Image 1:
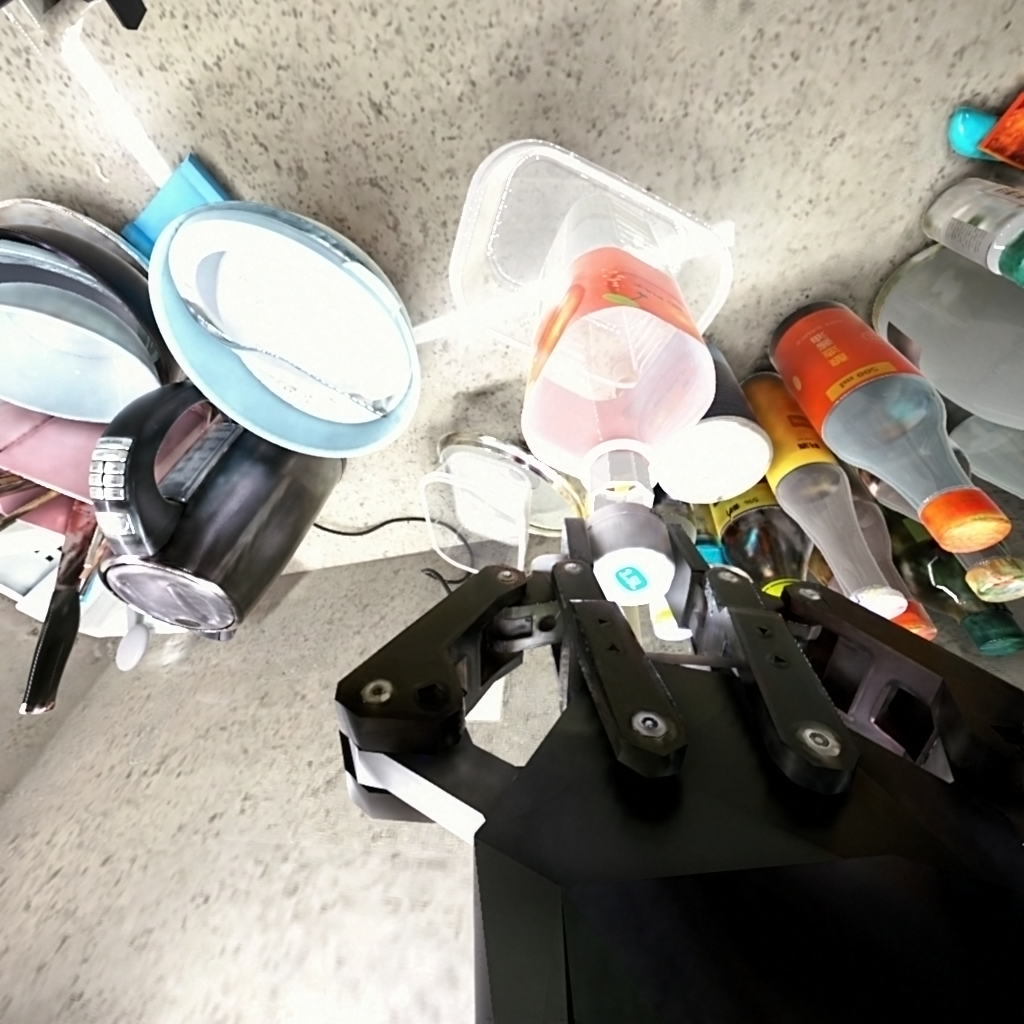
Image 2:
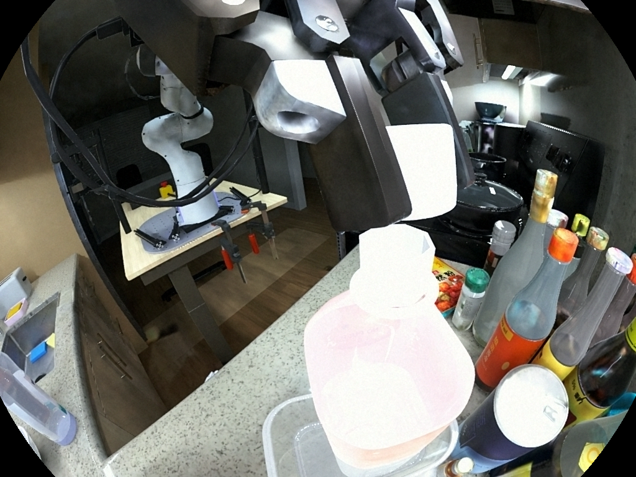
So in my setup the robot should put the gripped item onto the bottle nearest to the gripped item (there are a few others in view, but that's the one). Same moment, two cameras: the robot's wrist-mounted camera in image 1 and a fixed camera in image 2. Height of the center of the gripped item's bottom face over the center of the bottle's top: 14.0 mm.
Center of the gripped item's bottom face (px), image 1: [623, 534]
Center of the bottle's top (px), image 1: [620, 504]
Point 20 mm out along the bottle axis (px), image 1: [624, 543]
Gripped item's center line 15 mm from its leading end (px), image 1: [628, 563]
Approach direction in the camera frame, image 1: [0.10, -0.71, 0.69]
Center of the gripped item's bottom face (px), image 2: [402, 202]
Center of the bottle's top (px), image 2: [396, 241]
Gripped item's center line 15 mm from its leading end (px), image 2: [399, 150]
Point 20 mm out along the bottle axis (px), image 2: [397, 181]
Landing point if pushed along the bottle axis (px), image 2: [400, 243]
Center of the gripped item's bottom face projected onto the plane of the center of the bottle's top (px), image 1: [620, 507]
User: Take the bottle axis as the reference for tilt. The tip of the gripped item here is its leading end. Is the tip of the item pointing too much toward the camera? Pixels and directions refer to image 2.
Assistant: Yes
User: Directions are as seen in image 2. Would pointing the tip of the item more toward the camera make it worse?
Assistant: Yes
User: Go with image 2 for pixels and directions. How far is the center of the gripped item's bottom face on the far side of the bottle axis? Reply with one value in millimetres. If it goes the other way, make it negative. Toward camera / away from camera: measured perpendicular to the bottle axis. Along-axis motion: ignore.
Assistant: -0.8
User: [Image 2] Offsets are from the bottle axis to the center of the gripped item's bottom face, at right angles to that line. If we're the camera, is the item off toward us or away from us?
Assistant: toward us
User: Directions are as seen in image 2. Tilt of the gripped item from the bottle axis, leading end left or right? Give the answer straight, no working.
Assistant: Right
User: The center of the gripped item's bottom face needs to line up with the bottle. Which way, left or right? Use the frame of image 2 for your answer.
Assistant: Left
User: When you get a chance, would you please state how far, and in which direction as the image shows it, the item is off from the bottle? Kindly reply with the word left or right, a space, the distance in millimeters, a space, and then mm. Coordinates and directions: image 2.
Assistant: right 1.6 mm
